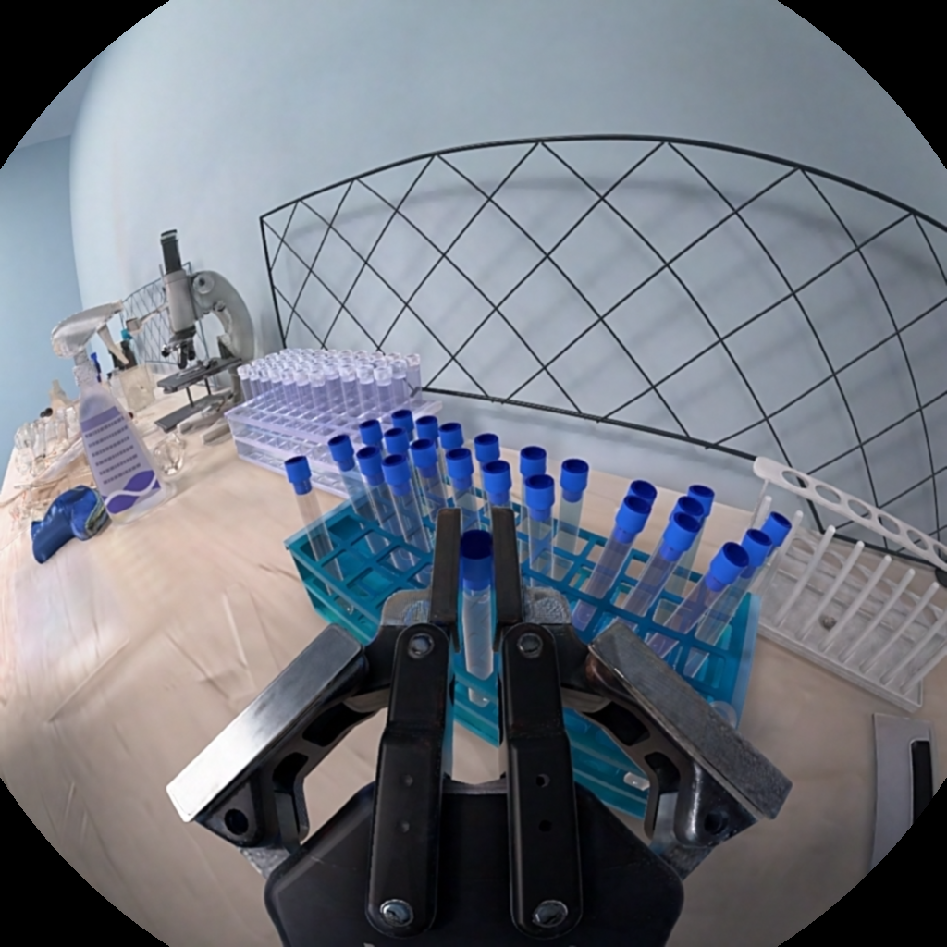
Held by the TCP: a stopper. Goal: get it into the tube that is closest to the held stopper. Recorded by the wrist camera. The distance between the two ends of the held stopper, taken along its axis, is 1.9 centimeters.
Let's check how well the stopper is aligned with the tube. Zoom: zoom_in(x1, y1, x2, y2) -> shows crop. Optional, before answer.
zoom_in(440, 510, 540, 610)
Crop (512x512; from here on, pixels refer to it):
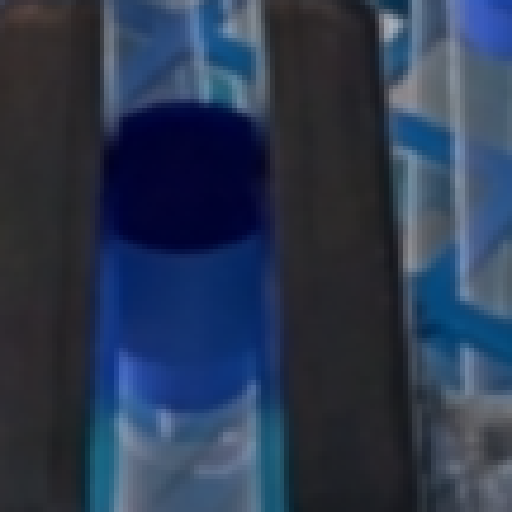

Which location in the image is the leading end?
(188, 363)

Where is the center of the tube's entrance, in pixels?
(188, 388)

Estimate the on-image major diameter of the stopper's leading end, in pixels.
149 px

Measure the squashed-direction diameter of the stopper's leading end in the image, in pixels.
114 px

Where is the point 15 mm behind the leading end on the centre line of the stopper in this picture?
(185, 214)

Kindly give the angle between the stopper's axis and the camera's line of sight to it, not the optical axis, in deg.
38°

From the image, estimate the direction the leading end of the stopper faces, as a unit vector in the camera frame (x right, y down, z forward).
[0.02, 0.81, 0.58]

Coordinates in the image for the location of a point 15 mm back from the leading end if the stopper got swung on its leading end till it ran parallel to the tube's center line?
(183, 204)

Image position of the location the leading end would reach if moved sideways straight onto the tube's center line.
(187, 362)

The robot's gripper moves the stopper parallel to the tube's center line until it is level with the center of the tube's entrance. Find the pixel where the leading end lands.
(189, 389)

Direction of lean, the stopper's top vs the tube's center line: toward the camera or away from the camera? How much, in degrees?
Toward, 3°

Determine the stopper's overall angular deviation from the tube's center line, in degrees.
3°
